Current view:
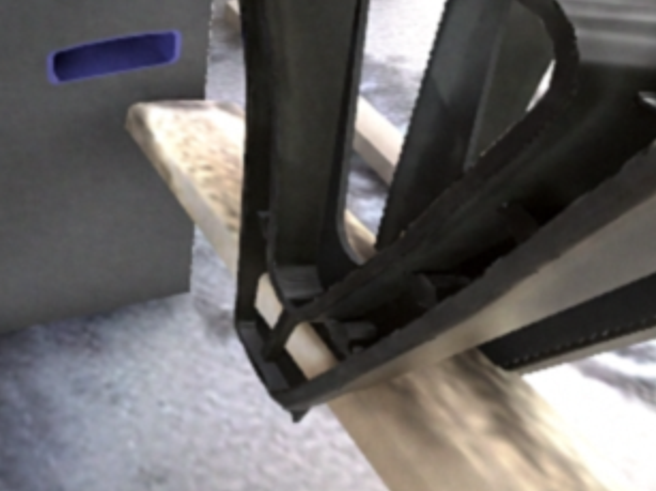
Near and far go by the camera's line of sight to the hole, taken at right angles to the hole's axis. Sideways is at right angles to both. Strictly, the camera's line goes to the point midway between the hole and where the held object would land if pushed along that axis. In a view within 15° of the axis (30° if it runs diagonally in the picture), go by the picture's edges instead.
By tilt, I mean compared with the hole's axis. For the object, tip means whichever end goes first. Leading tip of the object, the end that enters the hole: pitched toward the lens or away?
Away
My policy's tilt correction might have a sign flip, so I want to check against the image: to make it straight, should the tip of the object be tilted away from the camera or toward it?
The tip should be tilted toward the camera.
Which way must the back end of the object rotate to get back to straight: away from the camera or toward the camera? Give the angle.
Away from the camera, 2°
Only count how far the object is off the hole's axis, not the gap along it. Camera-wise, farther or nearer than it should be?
Farther
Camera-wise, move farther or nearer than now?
Nearer
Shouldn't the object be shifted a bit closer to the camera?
Yes
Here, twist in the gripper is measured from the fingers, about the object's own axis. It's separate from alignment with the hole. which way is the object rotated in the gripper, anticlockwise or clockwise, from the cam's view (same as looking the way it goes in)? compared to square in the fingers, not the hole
anticlockwise
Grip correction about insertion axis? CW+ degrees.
+3°
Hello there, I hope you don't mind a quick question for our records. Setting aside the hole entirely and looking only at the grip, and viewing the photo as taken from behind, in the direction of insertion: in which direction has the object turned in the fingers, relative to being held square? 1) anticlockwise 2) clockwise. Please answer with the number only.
1
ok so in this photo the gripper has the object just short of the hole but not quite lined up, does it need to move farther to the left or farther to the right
farther to the left
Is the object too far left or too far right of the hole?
right
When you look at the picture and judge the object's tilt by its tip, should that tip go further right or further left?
The tip should go further right.
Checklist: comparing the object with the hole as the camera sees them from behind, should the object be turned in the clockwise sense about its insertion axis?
No
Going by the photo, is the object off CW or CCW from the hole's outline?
It's off 12° CW.
